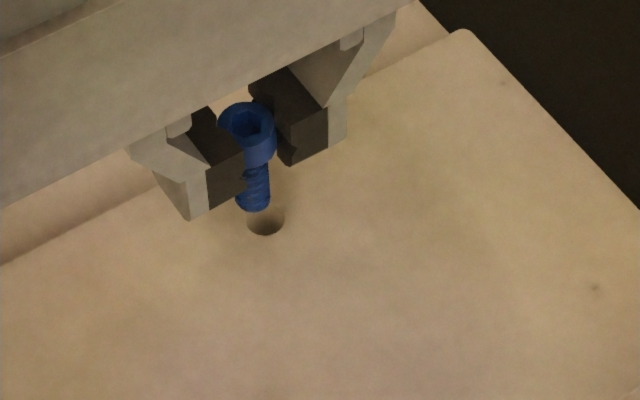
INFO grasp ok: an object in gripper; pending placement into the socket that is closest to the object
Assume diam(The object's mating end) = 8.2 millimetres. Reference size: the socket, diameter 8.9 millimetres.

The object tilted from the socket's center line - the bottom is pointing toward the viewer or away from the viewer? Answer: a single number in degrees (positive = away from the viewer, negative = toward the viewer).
-0.2
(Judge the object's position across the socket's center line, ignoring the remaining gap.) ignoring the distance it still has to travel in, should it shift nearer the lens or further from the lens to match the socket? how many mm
further from the lens, 1 mm
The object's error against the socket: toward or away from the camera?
Toward
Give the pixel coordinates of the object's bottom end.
(252, 198)
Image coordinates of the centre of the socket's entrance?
(264, 218)
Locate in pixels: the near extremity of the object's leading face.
(253, 213)
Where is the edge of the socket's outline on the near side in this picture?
(266, 234)
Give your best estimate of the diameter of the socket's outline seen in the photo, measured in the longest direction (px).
38 px
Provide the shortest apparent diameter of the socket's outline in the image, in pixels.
32 px
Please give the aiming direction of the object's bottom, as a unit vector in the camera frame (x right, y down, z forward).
[0.03, 0.57, 0.82]
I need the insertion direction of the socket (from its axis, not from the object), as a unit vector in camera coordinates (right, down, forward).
[0.01, 0.57, 0.82]
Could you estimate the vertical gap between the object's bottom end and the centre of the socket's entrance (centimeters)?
1.1 cm
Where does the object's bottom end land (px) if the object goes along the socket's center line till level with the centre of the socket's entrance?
(254, 223)
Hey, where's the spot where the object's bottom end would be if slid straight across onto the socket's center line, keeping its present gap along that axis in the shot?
(263, 193)
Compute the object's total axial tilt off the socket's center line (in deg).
1.1 degrees
